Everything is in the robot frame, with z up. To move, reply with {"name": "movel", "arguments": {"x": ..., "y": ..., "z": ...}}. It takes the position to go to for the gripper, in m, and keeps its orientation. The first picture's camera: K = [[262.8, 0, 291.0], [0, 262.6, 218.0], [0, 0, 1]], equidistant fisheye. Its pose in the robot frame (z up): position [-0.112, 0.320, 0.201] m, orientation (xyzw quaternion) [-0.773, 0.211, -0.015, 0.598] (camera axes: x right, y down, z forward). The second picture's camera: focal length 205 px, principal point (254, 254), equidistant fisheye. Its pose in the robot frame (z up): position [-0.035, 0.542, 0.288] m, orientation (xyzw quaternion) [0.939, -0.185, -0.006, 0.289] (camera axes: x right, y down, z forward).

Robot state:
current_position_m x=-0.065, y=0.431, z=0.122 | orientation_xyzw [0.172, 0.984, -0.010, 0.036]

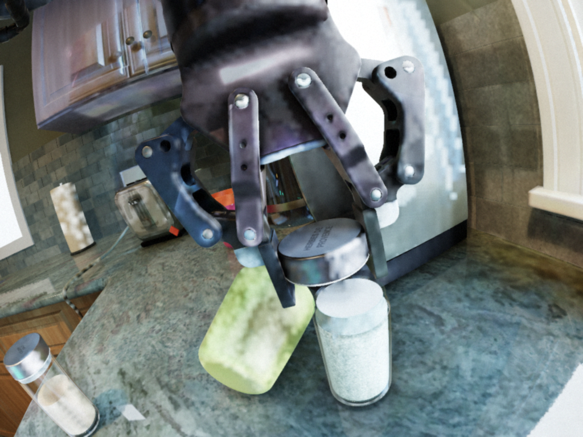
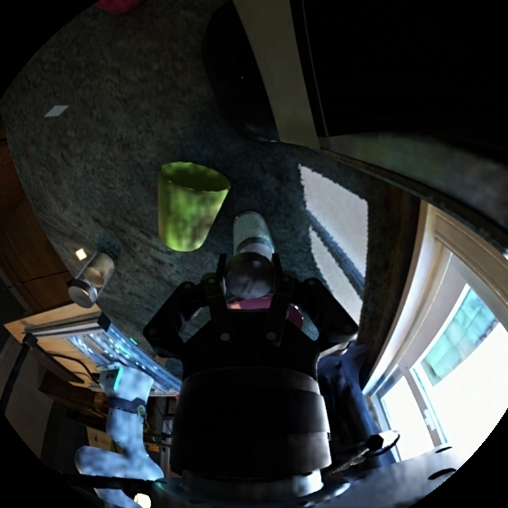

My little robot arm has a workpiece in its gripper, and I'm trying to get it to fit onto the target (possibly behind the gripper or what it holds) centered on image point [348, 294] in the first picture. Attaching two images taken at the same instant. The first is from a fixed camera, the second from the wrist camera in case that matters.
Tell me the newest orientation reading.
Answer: [0.172, 0.984, -0.010, 0.036]

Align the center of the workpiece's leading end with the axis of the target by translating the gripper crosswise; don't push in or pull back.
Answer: {"name": "movel", "arguments": {"x": -0.058, "y": 0.426, "z": 0.122}}
